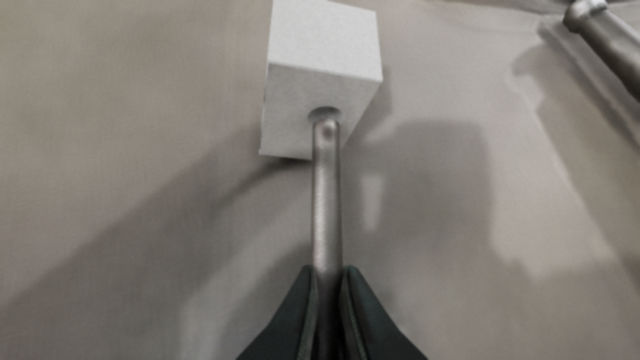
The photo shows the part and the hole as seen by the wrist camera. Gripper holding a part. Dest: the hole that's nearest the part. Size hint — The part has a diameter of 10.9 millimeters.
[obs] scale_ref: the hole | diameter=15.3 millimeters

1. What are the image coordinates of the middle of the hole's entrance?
(326, 118)

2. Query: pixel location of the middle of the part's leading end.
(326, 125)

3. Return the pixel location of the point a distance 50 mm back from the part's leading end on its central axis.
(326, 254)

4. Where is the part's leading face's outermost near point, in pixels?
(326, 117)

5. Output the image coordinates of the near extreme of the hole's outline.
(326, 106)

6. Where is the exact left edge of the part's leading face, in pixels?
(312, 125)

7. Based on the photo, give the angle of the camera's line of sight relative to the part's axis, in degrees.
58°

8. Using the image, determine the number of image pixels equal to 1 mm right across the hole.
2.4

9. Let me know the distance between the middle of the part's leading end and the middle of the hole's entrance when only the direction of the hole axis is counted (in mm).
5.6 mm

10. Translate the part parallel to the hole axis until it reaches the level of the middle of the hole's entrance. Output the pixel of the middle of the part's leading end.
(326, 113)

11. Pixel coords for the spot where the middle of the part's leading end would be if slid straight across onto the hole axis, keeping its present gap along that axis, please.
(326, 129)

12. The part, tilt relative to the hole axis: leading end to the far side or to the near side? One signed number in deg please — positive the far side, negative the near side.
-3

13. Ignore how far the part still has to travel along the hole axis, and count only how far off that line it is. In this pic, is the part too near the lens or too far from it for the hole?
Too near

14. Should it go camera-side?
No.

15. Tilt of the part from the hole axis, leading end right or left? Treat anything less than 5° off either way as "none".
none
